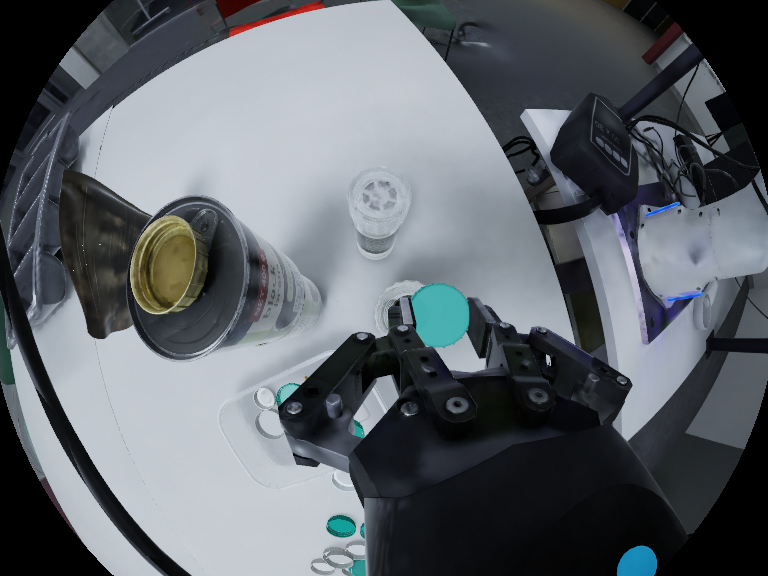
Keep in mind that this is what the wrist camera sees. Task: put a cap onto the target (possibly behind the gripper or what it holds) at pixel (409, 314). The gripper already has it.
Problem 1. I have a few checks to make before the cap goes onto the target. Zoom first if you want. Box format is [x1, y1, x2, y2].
[360, 210, 550, 400]
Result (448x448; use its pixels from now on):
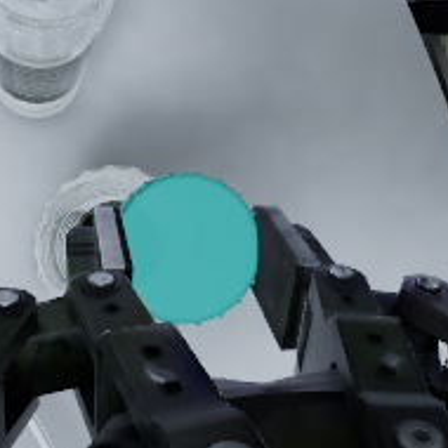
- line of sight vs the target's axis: 8 degrees
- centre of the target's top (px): [117, 247]
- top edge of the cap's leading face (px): [180, 173]
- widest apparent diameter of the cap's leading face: 150 px
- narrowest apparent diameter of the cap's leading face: 144 px
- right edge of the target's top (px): [198, 246]
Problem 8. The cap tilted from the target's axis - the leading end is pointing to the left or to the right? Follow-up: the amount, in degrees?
right, 4 degrees
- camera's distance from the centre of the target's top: 18.1 cm
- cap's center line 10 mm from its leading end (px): [188, 249]
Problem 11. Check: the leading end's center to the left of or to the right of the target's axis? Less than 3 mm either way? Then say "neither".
right
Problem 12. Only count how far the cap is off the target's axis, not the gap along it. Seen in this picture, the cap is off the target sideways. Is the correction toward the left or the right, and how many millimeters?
Toward the left, 16.1 mm
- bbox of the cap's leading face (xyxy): [107, 173, 252, 323]
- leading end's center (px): [181, 248]
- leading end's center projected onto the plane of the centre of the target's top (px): [173, 248]
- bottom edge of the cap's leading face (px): [181, 323]
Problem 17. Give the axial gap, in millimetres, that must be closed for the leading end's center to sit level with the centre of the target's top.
Hard to tell from nearly end-on: about 0 to 19 mm. A side view would settle it.
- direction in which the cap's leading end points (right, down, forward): [0.02, 0.09, 1.00]
